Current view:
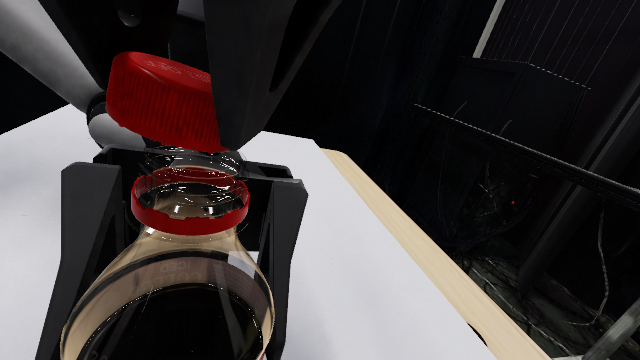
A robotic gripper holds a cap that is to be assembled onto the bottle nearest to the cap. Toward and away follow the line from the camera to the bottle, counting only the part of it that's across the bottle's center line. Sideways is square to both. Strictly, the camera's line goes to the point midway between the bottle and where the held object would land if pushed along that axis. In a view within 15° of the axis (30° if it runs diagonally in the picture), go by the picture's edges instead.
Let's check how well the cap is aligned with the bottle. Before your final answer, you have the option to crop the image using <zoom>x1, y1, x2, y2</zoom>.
<zoom>50, 0, 350, 300</zoom>
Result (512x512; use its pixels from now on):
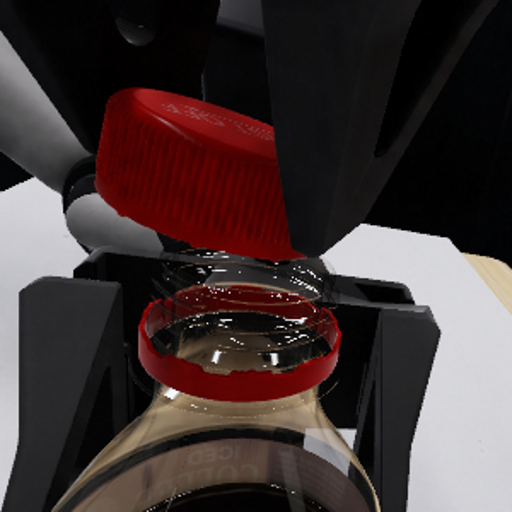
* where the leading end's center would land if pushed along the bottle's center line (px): x=220, y=258
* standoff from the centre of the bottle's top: 6.9 mm
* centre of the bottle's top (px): x=254, y=260

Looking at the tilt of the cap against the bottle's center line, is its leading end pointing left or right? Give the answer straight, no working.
left

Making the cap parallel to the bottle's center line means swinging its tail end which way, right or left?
left
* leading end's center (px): x=223, y=214
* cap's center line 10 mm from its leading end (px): x=239, y=147
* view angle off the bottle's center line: 68.3°
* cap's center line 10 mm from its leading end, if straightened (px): x=227, y=144
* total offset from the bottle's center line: 4.8 mm
